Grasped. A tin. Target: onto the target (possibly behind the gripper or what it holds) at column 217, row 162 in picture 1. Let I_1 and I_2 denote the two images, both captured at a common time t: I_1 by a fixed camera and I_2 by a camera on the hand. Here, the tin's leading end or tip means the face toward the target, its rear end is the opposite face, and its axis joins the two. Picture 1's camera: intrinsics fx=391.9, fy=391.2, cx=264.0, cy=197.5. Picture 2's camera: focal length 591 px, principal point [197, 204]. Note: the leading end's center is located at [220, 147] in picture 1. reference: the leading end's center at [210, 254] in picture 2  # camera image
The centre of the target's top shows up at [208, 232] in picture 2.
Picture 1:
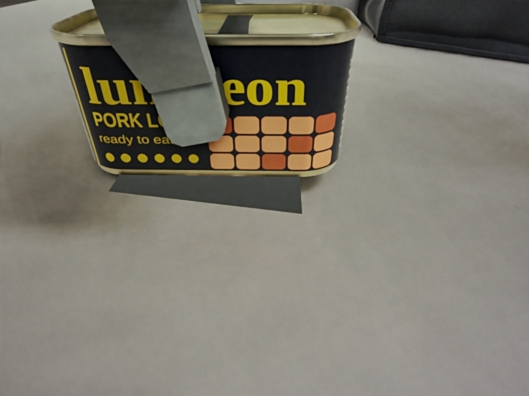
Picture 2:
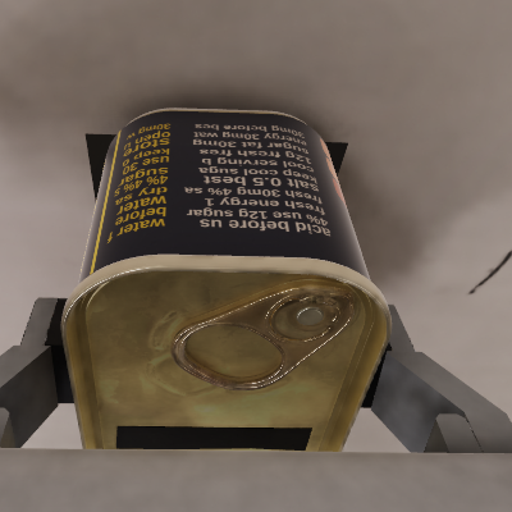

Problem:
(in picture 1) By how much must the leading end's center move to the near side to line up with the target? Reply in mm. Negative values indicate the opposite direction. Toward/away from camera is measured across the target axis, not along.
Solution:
+0.3
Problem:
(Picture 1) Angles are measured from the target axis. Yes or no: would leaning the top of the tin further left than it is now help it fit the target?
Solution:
no
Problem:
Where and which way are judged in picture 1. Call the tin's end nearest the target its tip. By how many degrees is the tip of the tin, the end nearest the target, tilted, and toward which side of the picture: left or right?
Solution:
8° to the right
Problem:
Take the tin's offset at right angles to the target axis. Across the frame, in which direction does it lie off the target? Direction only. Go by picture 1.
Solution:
right
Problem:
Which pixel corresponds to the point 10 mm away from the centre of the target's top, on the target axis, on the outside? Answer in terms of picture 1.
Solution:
[219, 141]
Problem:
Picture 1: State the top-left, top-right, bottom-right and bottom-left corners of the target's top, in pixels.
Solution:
[153, 121], [298, 141], [303, 216], [107, 191]
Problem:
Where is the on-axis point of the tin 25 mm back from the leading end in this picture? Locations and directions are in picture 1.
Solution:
[216, 88]
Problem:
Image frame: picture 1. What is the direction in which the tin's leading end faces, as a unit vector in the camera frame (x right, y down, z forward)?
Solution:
[0.01, 0.82, 0.57]
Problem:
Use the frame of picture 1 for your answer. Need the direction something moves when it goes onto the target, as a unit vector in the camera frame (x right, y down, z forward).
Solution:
[-0.13, 0.81, 0.57]
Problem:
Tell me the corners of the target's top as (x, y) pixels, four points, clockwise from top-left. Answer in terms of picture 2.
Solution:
[84, 132], [349, 141], [296, 303], [106, 298]
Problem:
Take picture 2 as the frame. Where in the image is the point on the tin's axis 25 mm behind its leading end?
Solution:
[212, 331]
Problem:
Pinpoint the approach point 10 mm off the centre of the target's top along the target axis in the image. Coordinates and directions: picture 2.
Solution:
[209, 262]
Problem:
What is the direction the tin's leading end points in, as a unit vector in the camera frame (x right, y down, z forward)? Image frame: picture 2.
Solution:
[0.00, -0.66, 0.75]
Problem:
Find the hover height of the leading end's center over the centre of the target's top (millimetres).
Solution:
7.0
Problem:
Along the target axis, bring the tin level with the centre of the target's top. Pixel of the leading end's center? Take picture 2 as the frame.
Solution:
[209, 234]
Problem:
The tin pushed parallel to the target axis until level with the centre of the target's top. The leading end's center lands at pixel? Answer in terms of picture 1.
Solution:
[219, 162]
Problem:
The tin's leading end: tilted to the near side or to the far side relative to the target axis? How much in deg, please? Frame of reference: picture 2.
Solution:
8° to the far side
